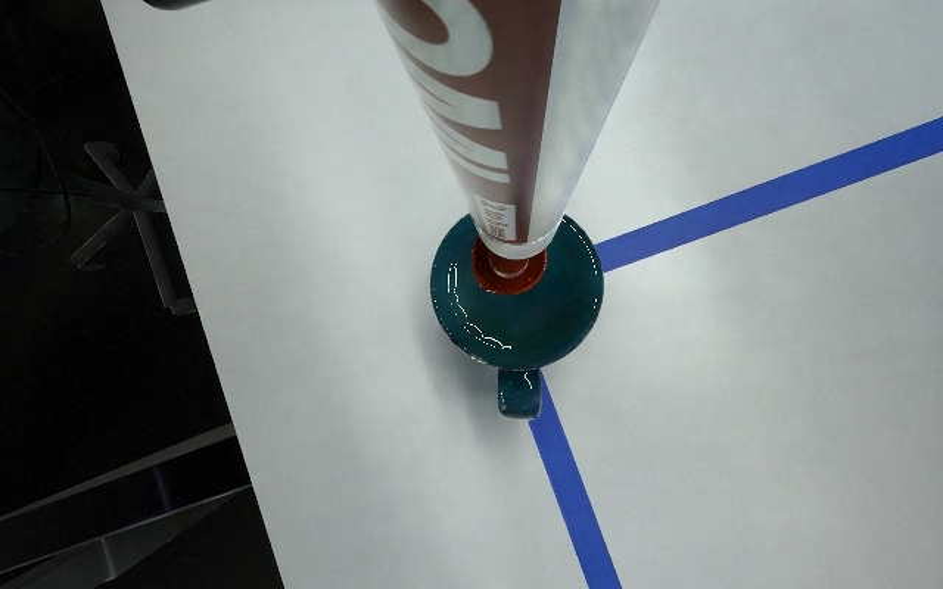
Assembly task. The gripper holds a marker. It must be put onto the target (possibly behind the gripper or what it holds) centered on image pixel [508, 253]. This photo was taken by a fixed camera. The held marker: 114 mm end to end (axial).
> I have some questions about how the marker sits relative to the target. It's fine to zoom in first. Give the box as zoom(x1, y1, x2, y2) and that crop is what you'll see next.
zoom(460, 120, 620, 280)
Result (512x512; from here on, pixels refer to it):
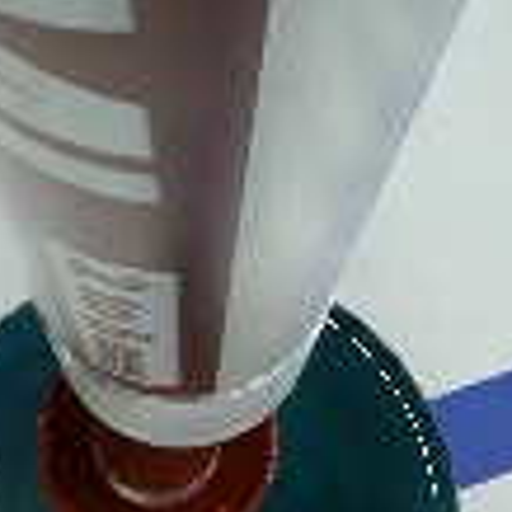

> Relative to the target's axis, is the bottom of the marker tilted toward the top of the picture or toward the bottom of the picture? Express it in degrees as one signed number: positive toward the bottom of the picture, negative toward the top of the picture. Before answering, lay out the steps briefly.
Bottom at [182, 322]
30 mm back along its center line: [182, 154]
If it were straight, that would be at [192, 164]
The difference has a component of 10.6 px toward the top of the picture
At about 22.12 px/mm, that's 10.6 / 22.12 = 0.5 mm
Its tail end leans asin(0.5 / 30) = 1° that way, so its bottom points toward the bottom of the picture
=> 1

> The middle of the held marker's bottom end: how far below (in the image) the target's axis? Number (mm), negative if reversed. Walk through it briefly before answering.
Bottom at [182, 322], target at [156, 429]
Gap along the axis ≈ 1.7 mm
Pushed straight on, it lands at [182, 328]
Its miss has a component of 100.8 px toward the top of the picture
Scale that way ≈ 13.93 px/mm
Offset = 100.8 / 13.93 = 7.2 mm
=> -7.2

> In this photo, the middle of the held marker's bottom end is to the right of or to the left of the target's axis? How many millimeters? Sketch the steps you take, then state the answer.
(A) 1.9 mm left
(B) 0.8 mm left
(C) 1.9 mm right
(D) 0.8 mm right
Bottom at [182, 322], target at [156, 429]
Gap along the axis ≈ 1.7 mm
Pushed straight on, it lands at [182, 328]
Its miss has a component of 26.3 px to the right
Scale that way ≈ 14.11 px/mm
Offset = 26.3 / 14.11 = 1.9 mm
=> C
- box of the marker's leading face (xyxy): [56, 197, 312, 448]
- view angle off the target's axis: 8 degrees
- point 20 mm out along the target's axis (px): [153, 376]
